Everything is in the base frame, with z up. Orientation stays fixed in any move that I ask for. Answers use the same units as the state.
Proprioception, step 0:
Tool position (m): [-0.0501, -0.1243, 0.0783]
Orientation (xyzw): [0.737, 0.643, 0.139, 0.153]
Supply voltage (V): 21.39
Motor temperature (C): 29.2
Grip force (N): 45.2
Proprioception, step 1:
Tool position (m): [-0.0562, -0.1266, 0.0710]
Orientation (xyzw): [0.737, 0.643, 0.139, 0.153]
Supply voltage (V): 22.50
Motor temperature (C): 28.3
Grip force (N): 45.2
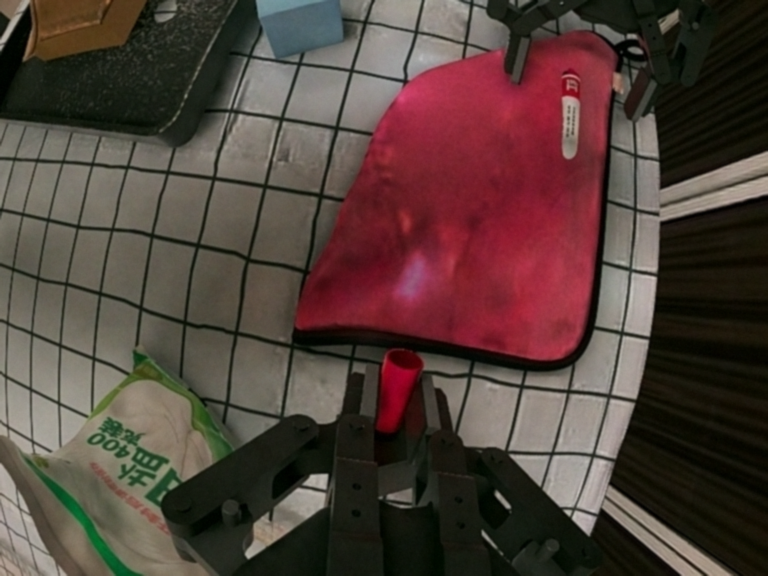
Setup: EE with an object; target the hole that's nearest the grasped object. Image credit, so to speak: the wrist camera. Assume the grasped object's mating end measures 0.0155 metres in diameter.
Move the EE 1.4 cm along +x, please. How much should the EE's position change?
[0.0140, 0.0000, 0.0000]
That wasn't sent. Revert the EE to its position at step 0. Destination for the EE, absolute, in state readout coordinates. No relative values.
[-0.0501, -0.1243, 0.0783]
